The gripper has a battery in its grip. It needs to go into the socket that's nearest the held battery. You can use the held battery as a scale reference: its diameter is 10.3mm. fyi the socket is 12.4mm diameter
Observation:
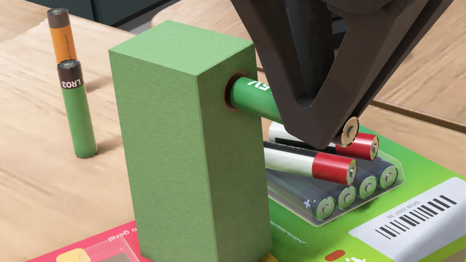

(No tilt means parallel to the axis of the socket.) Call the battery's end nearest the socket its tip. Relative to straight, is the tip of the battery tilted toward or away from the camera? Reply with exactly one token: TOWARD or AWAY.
TOWARD
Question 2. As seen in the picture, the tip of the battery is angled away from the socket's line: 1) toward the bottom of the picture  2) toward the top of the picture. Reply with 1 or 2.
2
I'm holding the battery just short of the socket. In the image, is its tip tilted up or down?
Up
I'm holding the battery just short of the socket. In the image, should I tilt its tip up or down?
Down
